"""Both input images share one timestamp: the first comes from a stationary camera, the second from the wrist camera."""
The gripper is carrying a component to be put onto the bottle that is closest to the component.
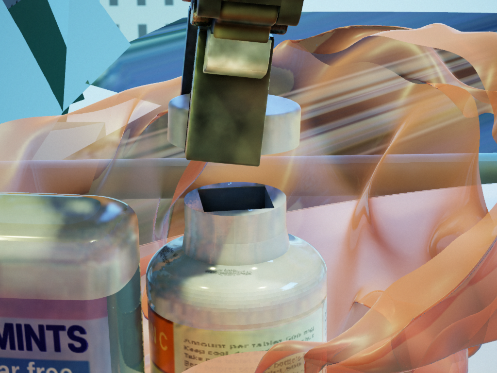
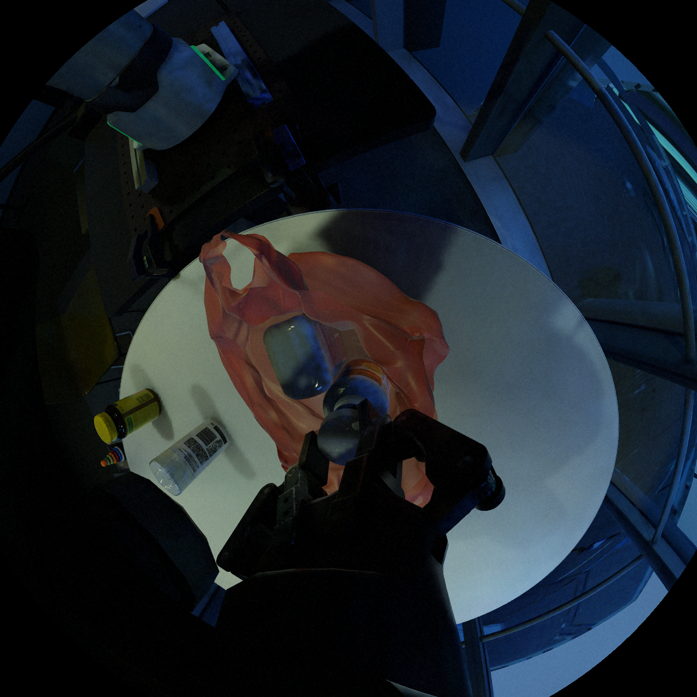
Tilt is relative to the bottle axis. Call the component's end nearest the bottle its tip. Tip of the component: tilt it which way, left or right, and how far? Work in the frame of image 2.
5.4° to the right
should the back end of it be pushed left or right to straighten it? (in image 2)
left
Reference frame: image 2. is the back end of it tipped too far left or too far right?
right
